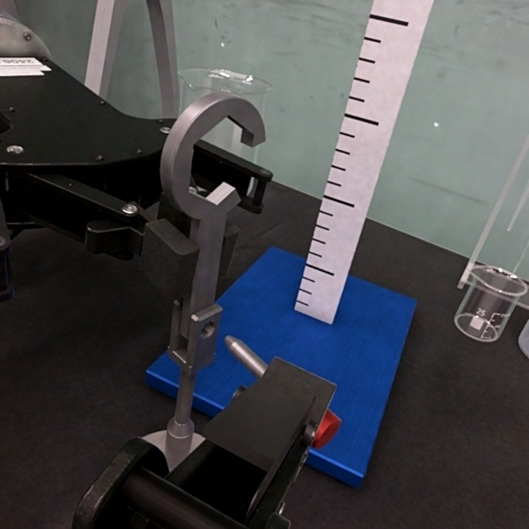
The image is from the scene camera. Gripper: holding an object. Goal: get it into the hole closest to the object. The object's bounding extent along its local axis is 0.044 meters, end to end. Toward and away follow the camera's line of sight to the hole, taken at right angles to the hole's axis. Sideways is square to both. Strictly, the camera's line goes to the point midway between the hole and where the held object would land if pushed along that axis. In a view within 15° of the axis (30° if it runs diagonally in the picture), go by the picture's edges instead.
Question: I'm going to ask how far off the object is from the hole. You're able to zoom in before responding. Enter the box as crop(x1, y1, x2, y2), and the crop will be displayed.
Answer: crop(150, 270, 280, 400)
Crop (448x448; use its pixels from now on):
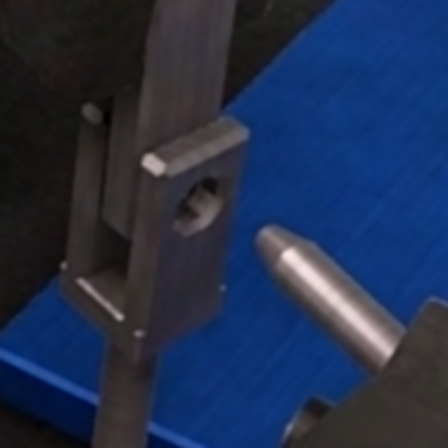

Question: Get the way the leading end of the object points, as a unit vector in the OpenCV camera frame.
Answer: [-0.67, -0.51, 0.54]

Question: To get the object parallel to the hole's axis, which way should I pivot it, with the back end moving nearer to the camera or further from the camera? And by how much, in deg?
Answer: Further, 2°

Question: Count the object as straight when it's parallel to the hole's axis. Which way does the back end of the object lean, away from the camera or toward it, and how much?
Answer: Toward the camera, 2 degrees.

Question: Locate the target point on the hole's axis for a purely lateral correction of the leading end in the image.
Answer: (278, 268)

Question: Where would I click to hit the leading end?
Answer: (264, 235)

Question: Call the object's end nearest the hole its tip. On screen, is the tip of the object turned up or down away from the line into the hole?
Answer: up

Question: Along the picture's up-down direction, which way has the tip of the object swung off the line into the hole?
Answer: Upward

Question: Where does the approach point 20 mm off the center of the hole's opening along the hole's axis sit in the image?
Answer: (343, 323)

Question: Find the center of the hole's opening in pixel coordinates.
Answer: (201, 203)

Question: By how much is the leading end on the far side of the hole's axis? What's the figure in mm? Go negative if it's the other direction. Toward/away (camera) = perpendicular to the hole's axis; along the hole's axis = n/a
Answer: -6.5

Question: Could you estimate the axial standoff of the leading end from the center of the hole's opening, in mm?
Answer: 11.2 mm
